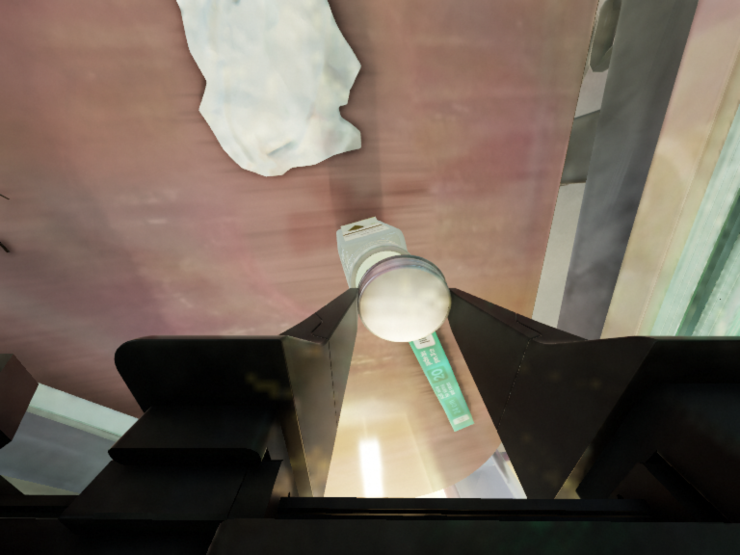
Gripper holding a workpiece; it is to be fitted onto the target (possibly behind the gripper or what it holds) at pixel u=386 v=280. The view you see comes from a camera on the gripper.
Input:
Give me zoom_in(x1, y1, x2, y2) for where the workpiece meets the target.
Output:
zoom_in(280, 200, 450, 370)
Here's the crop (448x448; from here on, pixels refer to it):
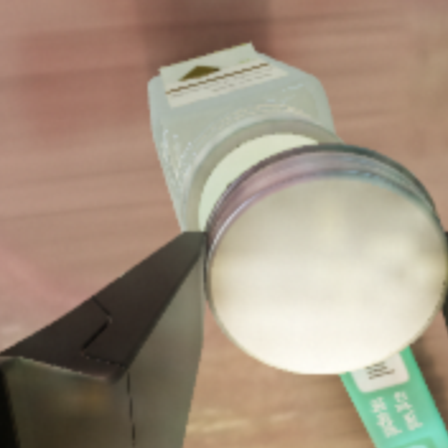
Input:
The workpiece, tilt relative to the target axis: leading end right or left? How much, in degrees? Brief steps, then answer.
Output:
Leading end at (320, 252)
10 mm back along its center line: (326, 282)
If it were straight, that would be at (337, 275)
The difference has a component of 10.0 px left
At about 5.56 px/mm, that's 10.0 / 5.56 = 1.8 mm
Its tail end leans asin(1.8 / 10) = 10° that way, so its leading end points right
Answer: 10° right
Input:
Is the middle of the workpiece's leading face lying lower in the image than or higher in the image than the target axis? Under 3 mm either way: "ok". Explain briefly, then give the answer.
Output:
Leading end at (320, 252), target at (279, 212)
Gap along the axis ≈ 12.3 mm
Pushed straight on, it lands at (302, 227)
Its miss has a component of 16.7 px down in the image
Scale that way ≈ 4.49 px/mm
Offset = 16.7 / 4.49 = 3.7 mm
Answer: Lower
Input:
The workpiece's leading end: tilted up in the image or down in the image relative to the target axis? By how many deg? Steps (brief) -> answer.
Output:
Leading end at (320, 252)
10 mm back along its center line: (326, 282)
If it were straight, that would be at (337, 275)
The difference has a component of 7.0 px down in the image
At about 5.17 px/mm, that's 7.0 / 5.17 = 1.4 mm
Its tail end leans asin(1.4 / 10) = 8° that way, so its leading end points up in the image
Answer: 8° up
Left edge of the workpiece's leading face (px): (201, 248)
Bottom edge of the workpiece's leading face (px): (313, 343)
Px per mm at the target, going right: 4.8
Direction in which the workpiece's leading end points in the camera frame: [0.02, -0.46, 0.89]
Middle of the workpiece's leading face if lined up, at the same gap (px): (294, 235)
